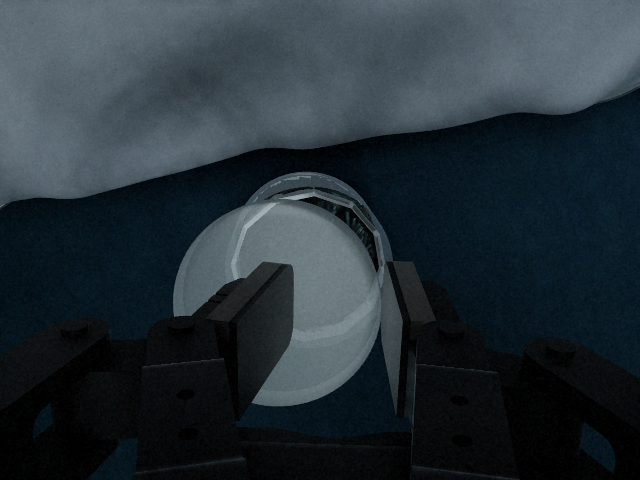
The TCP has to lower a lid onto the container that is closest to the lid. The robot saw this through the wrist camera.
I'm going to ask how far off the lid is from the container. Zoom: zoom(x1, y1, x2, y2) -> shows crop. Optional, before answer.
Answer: zoom(120, 110, 490, 480)
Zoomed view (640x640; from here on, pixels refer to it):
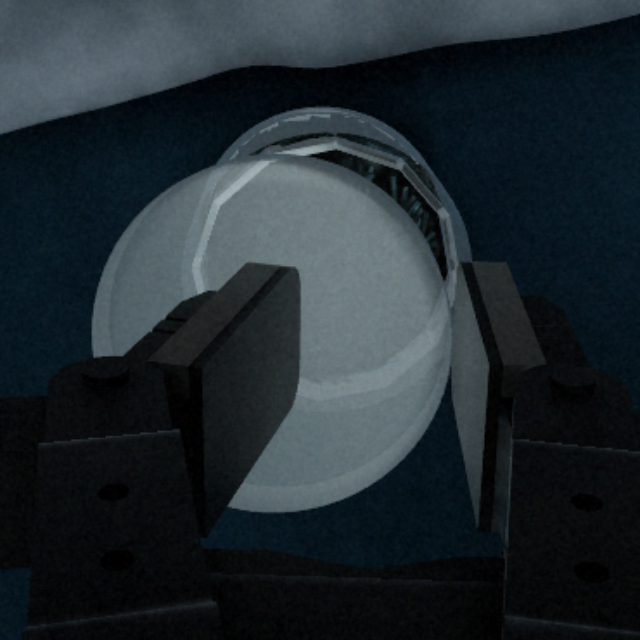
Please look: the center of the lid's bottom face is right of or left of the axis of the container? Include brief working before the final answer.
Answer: Leading end at [278, 323], container at [327, 274]
Gap along the axis ≈ 20.5 mm
Pushed straight on, it lands at [278, 286]
Its miss has a component of 49.3 px left
Scale that way ≈ 5.64 px/mm
Offset = 49.3 / 5.64 = 8.7 mm
Answer: left
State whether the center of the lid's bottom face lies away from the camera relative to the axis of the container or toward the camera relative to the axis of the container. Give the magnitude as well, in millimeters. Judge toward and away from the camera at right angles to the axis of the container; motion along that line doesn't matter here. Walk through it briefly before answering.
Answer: Leading end at [278, 323], container at [327, 274]
Gap along the axis ≈ 20.5 mm
Pushed straight on, it lands at [278, 286]
Its miss has a component of 8.6 px away from the camera
Scale that way ≈ 5.41 px/mm
Offset = 8.6 / 5.41 = 1.6 mm
Answer: 1.6 mm away
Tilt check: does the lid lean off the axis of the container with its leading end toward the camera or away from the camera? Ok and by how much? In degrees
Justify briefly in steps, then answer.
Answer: Leading end at [278, 323]
10 mm back along its center line: [272, 337]
If it were straight, that would be at [277, 344]
The difference has a component of 7.6 px toward the camera
At about 6.31 px/mm, that's 7.6 / 6.31 = 1.2 mm
Its back end leans asin(1.2 / 10) = 7° that way, so its leading end points away from the camera
Answer: 7° away
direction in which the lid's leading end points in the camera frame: [0.02, -0.12, 0.99]
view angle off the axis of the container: 16°
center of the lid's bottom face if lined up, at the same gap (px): [332, 310]
